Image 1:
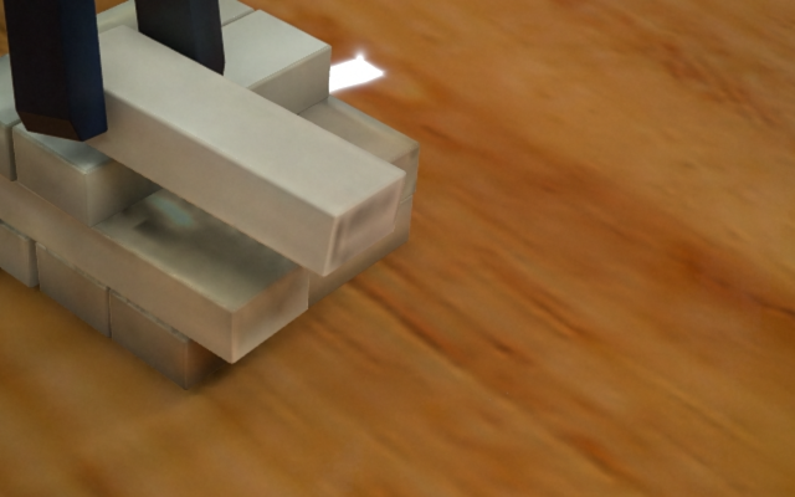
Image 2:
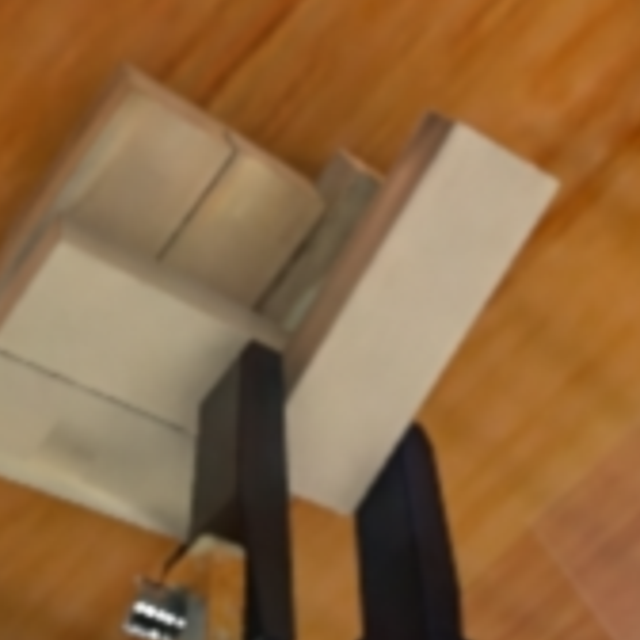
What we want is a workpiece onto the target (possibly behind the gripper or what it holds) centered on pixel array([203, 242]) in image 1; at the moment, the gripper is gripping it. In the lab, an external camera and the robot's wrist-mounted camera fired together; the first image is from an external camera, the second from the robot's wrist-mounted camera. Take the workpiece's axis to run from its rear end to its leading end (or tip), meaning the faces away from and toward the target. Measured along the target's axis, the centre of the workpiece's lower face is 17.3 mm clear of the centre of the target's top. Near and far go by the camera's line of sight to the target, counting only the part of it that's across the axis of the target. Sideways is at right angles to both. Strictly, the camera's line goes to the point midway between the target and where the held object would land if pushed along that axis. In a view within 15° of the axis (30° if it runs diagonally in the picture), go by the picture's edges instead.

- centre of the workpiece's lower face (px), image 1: (212, 174)
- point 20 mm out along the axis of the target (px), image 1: (202, 164)
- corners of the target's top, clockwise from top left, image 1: (93, 229), (177, 179), (313, 256), (232, 313)
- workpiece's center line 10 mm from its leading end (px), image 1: (218, 131)
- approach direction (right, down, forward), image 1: [-0.07, 0.78, 0.62]
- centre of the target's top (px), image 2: (351, 267)
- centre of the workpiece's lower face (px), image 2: (376, 298)
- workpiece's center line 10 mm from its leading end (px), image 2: (392, 319)
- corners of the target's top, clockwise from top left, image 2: (360, 167), (443, 218), (342, 357), (257, 316)
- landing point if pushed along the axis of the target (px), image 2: (347, 259)
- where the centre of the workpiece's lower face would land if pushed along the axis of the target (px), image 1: (213, 240)
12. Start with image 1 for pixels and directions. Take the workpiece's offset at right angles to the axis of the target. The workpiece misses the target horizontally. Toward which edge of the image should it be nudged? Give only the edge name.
left
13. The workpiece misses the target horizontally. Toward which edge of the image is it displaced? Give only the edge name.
right
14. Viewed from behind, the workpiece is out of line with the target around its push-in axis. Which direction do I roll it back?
Clockwise
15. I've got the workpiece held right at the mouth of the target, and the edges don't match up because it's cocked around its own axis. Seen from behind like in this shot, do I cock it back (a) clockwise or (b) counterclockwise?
a
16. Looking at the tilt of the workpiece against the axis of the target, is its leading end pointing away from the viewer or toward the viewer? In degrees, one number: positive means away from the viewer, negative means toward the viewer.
-3
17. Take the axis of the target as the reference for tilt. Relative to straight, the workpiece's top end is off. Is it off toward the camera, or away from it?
away
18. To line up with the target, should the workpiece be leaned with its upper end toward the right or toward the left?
Its upper end should be leaned toward the left.
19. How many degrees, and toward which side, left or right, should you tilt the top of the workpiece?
7 degrees, left
